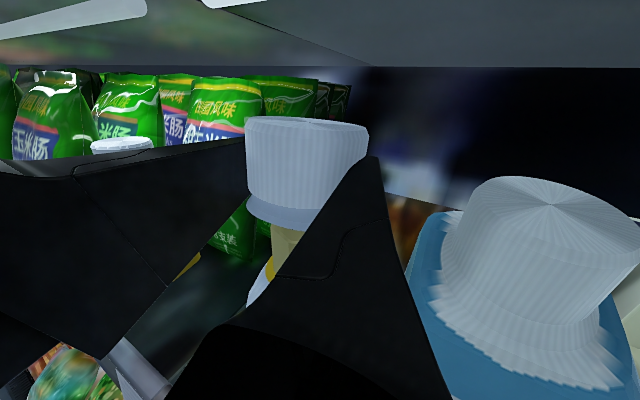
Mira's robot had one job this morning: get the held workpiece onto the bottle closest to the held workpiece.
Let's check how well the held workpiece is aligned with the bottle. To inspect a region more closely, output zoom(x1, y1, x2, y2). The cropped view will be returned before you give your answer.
zoom(150, 40, 410, 300)
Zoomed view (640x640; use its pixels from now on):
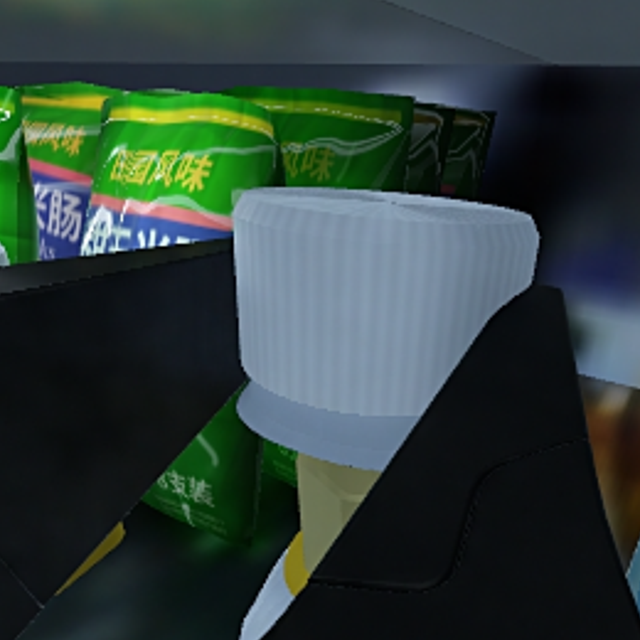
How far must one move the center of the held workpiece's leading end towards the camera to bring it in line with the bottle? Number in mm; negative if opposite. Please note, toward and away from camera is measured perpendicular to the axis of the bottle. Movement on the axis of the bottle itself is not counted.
-4.7
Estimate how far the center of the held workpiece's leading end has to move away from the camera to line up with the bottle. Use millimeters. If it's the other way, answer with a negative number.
4.7
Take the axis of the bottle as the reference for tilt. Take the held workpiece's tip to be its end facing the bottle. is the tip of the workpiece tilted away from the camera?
no
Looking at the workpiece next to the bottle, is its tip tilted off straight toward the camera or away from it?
Its tip is tilted off toward the camera.
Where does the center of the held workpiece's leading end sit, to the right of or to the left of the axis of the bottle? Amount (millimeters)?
Left, 2.6 mm
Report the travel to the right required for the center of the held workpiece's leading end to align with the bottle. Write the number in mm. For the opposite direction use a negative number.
2.6
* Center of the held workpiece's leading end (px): (378, 397)
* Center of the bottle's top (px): (395, 444)
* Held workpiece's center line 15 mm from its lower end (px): (385, 294)
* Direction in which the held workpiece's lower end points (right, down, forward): [-0.09, 0.91, 0.41]
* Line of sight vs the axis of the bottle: 56°
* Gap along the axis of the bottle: 11.1 mm
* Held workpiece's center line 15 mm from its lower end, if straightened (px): (379, 296)
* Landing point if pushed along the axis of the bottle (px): (378, 461)
